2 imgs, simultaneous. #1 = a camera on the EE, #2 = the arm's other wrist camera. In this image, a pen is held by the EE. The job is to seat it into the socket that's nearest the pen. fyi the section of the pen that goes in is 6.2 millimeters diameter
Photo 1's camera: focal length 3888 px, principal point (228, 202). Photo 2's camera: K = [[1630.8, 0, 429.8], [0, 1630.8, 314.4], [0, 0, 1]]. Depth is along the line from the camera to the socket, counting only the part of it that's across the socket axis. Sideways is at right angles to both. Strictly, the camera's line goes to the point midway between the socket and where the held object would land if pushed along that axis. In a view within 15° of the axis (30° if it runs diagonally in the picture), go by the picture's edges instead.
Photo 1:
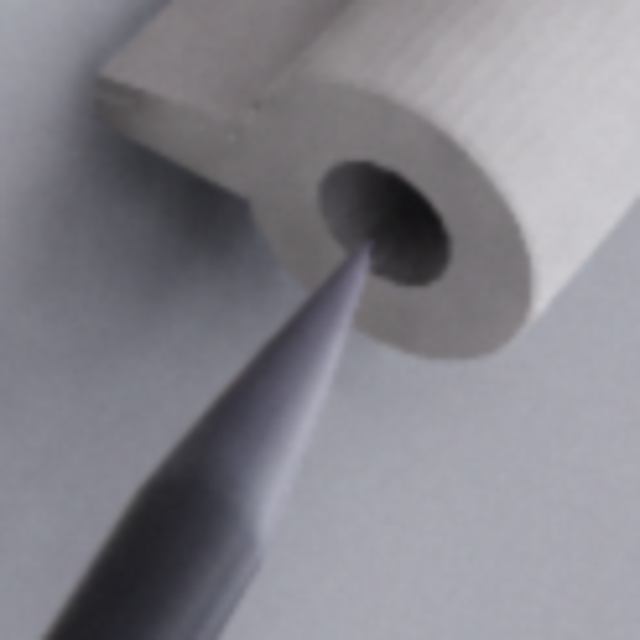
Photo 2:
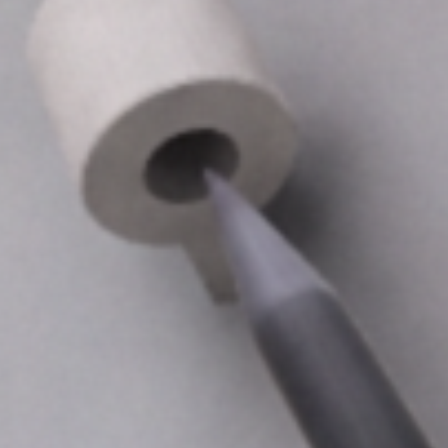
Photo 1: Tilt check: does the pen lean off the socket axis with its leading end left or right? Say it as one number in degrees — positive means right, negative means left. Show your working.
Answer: Leading end at (368, 244)
20 mm back along its center line: (236, 466)
If it were straight, that would be at (193, 439)
The difference has a component of 49.6 px right
At about 16.52 px/mm, that's 49.6 / 16.52 = 3.0 mm
Its back end leans asin(3.0 / 20) = 9° that way, so its leading end points left
=> -9
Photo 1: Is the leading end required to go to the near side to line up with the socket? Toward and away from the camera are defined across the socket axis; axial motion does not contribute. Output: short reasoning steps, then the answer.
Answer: Photo 1: leading end at (368, 244), socket at (384, 224)
Photo 2: leading end at (209, 172), socket at (191, 166)
Let g be the gap along the axis, d the offset away from photo 1's camera, and s the offset to the right in photo 1
s ≈ 0.2 mm
In photo 1 it looks 1.6 mm out along the axis: 0.79 g + 0.61 d = 1.6
In photo 2 it looks 1.3 mm across the axis (right is positive): 0.83 d + 0.56 s = 1.3
Solving: g = 0.9 mm, d = 1.4 mm
=> yes
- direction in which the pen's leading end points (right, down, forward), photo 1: [0.42, -0.66, 0.62]
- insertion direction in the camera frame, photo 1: [0.55, -0.59, 0.59]
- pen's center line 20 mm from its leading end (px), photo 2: (279, 292)
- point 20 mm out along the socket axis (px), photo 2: (257, 311)
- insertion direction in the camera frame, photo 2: [-0.39, -0.72, 0.58]
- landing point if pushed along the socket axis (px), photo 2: (206, 166)
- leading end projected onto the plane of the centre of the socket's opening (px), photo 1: (376, 236)
